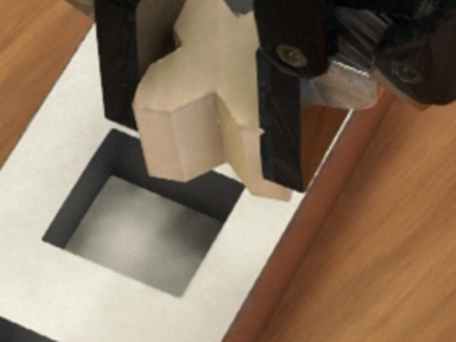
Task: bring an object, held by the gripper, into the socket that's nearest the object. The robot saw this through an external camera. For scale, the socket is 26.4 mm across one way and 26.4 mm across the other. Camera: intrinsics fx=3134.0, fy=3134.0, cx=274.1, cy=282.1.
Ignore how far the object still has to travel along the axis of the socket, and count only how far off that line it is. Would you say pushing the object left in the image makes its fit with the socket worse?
No

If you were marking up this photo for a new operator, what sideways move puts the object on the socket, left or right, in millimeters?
Left, 14.8 mm

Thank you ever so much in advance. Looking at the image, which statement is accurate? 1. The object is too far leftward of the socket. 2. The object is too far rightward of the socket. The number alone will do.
2

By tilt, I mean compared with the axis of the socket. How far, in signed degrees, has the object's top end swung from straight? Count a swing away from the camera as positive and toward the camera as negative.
-7°

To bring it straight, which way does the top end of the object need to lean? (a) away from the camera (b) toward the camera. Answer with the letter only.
a

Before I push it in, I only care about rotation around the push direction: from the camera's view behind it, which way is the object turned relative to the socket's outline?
Counterclockwise

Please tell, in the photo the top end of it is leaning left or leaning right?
left

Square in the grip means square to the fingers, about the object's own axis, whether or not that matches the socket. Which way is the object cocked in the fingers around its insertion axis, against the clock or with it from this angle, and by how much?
Against the clock, 11°

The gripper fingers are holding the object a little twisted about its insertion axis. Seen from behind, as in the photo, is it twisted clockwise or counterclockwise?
Counterclockwise
